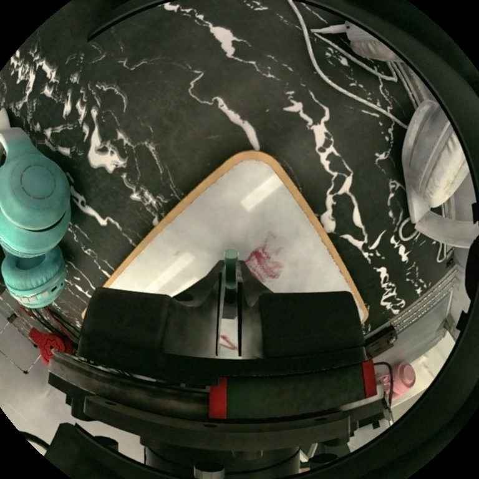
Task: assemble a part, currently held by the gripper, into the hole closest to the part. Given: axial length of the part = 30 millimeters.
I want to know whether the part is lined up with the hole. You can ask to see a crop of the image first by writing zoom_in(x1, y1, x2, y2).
zoom_in(190, 250, 290, 350)
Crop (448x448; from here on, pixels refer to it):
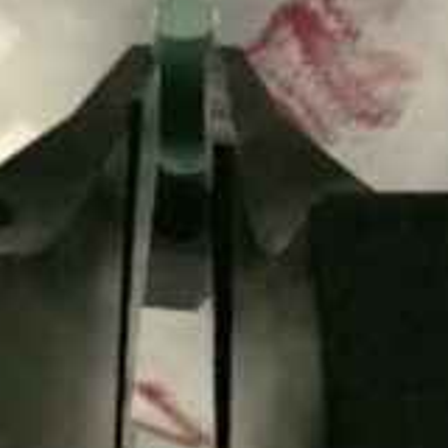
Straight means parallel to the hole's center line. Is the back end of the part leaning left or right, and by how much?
Left, 5°
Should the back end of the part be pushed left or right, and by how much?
Right, 5°
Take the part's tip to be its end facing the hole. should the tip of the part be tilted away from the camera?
yes
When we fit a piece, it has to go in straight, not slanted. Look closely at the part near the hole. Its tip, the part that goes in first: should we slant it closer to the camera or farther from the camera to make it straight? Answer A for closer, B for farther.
B
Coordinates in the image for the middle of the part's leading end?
[185, 150]
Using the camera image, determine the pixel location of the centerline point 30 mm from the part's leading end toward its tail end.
[184, 13]
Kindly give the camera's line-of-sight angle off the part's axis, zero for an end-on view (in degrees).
46°
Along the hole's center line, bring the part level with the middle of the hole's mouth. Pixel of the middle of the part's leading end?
[178, 208]
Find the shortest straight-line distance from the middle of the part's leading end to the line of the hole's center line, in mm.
0.4 mm
